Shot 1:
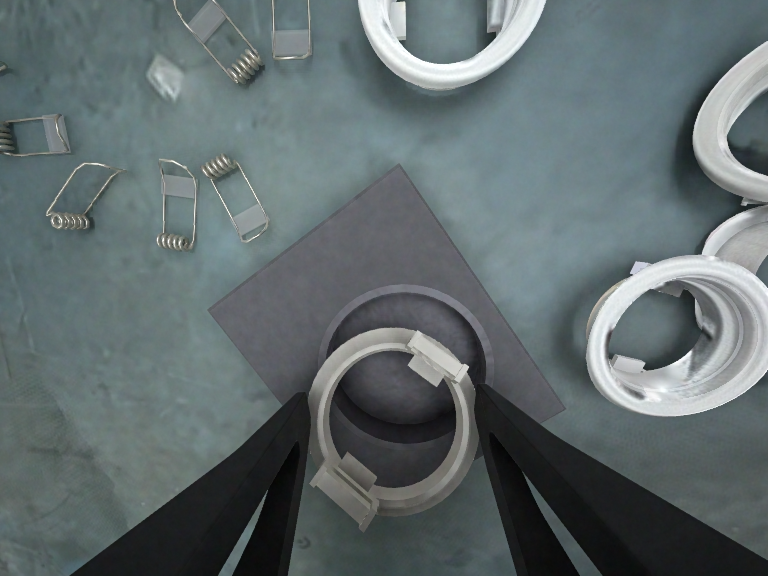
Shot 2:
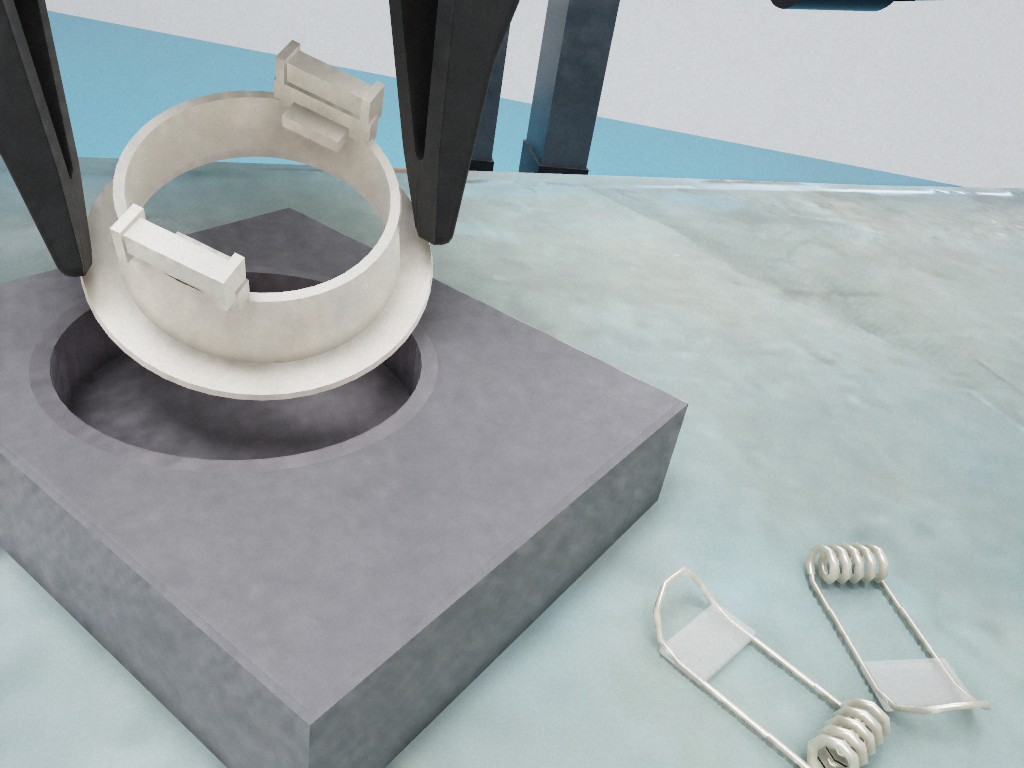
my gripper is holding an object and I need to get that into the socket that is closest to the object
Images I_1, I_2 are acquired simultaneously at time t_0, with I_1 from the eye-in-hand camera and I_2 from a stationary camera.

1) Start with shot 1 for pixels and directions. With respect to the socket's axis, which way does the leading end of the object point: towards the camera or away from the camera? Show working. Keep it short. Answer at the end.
If it were straight, the object would be seen about 32° from end-on
It's seen about 5° from end-on
Its tail end leans 32 - 5 = 27° towards the camera, so its leading end points away from the camera
Final answer: Away

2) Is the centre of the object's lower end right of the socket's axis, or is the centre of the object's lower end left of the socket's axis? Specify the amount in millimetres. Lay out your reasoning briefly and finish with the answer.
Leading end at (392, 413), socket at (404, 371)
Gap along the axis ≈ 14.6 mm
Pushed straight in, it lands at (394, 393)
Its miss has a component of 9.1 px left
Scale that way ≈ 2.49 px/mm
Offset = 9.1 / 2.49 = 3.7 mm
Final answer: 3.7 mm left

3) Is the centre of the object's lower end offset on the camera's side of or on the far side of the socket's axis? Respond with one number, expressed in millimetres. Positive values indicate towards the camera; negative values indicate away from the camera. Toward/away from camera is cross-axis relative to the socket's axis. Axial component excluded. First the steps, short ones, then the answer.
Shot 1: leading end at (392, 413), socket at (404, 371)
Shot 2: leading end at (265, 255), socket at (247, 350)
Let g be the gap along the axis, d the offset away from shot 1's camera, and s the offset to the right in shot 1
s ≈ -3.6 mm
In shot 1 it looks 14.8 mm out along the axis: 0.41 g + 0.91 d + 0.03 s = 14.8
In shot 2 it looks 17.6 mm out along the axis: 0.85 g + 0.52 d = 17.6
Solving: g = 14.7 mm, d = 9.7 mm
Final answer: -9.7

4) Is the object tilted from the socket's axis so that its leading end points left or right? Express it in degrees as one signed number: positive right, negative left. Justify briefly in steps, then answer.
Leading end at (392, 413)
20 mm back along its center line: (392, 419)
If it were straight, that would be at (389, 452)
The difference has a component of 1.8 px right
At about 3.39 px/mm, that's 1.8 / 3.39 = 0.5 mm
Its tail end leans asin(0.5 / 20) = 1° that way, so its leading end points left
Final answer: -1
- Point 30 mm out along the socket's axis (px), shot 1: (403, 413)
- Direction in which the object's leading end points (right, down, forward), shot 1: [0.02, 0.30, 0.95]
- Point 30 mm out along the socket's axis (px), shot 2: (243, 194)
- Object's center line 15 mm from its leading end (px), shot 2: (263, 200)
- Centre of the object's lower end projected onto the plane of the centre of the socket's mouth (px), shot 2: (266, 323)
